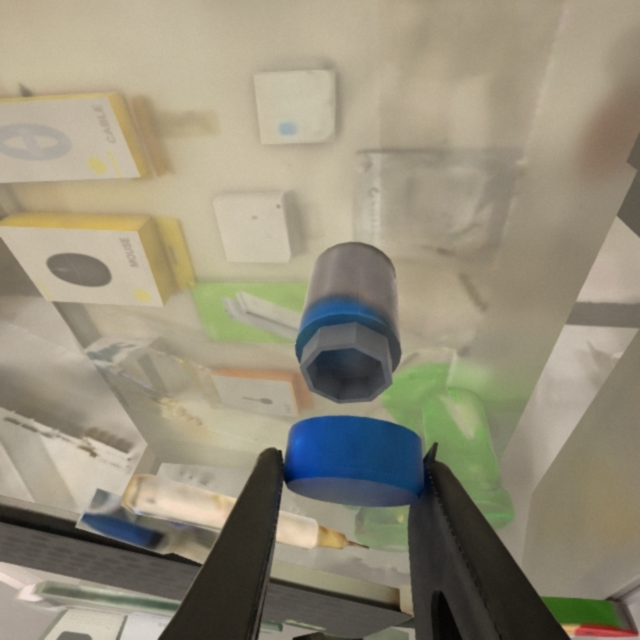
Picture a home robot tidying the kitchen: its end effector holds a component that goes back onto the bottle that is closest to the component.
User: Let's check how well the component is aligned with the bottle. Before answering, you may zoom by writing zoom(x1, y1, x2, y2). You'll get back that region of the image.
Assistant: zoom(210, 280, 470, 540)
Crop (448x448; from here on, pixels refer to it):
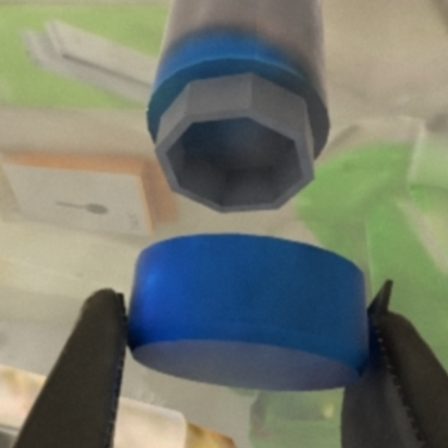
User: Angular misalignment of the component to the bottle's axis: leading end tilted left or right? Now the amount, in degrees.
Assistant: Right, 0.1°
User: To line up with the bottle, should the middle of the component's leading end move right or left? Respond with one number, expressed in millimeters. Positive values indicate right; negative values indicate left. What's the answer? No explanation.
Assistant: -2.6
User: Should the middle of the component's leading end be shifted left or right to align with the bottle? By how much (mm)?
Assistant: Left, 2.6 mm
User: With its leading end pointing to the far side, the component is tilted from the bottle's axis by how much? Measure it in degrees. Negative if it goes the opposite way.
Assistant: -13.8
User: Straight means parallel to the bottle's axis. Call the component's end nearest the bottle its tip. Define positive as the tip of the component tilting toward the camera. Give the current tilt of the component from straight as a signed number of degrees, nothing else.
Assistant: 13.8
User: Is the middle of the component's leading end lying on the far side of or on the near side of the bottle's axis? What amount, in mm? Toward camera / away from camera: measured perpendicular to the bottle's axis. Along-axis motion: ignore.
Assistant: Far side, 2.4 mm
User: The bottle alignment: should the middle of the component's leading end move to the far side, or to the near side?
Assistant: Near side
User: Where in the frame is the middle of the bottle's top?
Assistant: (233, 165)
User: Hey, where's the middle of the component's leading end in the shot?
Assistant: (248, 275)
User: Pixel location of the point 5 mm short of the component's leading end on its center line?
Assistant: (245, 321)
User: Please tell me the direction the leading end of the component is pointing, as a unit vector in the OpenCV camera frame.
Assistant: [0.10, -0.82, 0.57]
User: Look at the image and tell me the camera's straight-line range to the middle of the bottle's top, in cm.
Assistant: 8.6 cm
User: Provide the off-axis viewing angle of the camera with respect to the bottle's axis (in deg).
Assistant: 49.7°
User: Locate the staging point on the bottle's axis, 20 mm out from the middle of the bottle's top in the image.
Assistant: (222, 310)
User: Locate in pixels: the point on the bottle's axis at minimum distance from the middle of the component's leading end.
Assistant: (226, 262)
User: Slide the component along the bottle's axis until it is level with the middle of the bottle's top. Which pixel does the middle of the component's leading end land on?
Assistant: (252, 179)
